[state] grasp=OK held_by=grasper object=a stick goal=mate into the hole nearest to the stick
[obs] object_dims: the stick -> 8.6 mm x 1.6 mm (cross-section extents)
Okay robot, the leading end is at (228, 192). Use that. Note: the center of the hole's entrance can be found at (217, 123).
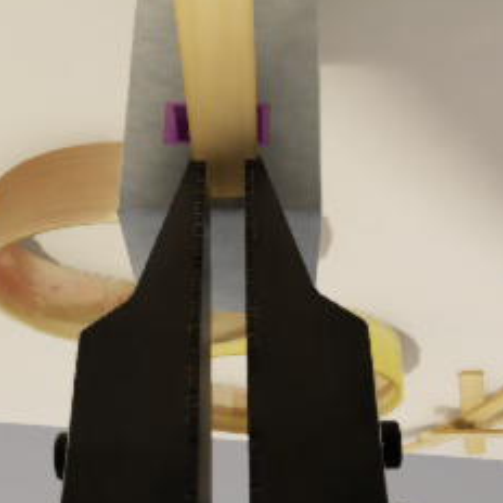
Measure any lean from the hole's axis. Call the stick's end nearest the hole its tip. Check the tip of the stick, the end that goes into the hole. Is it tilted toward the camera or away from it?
Toward the camera
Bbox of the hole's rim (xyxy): [171, 105, 262, 142]

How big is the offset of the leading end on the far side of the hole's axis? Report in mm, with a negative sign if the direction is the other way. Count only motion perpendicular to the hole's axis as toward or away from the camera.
-13

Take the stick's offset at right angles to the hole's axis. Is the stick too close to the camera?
Yes.
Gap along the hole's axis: 3 mm
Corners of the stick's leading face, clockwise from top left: (199, 188), (256, 186), (256, 196), (199, 198)
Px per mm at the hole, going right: 6.8
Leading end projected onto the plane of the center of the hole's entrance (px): (228, 202)
